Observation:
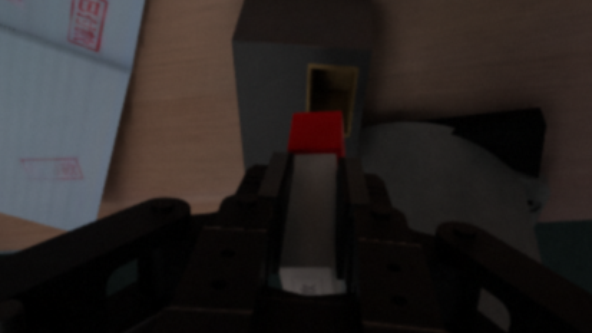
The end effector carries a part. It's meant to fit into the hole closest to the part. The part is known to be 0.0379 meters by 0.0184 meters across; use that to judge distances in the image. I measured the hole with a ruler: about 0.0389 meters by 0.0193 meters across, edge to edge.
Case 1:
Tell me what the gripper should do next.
Swing the part's tail end 6.5° away from the viewer, pivoting on its leading end. Turn it 8.2° clockwise, as seen from its tail end. Move the part 2.2 mm to the right and 10.5 mm away from the viewer. Then guide it straight in.

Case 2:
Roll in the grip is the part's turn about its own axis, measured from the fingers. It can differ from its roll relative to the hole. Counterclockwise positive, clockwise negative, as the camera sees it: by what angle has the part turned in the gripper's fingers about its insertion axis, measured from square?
9.0°

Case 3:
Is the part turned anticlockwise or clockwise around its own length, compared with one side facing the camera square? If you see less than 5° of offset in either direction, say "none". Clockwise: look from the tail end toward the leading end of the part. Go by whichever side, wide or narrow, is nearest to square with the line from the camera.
Anticlockwise

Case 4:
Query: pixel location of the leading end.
(321, 149)

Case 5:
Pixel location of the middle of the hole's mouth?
(330, 103)

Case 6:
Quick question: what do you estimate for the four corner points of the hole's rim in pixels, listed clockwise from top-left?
(310, 68), (355, 71), (347, 133), (308, 130)

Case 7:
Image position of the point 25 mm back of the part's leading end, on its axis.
(318, 197)

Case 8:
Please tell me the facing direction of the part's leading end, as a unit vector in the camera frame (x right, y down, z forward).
[0.07, -0.63, 0.78]

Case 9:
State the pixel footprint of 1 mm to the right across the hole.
2.2

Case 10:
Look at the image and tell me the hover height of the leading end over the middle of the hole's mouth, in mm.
38.4 mm

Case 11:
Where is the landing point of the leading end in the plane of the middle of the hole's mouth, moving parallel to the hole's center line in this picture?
(326, 85)

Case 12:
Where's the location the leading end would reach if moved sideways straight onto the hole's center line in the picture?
(325, 167)
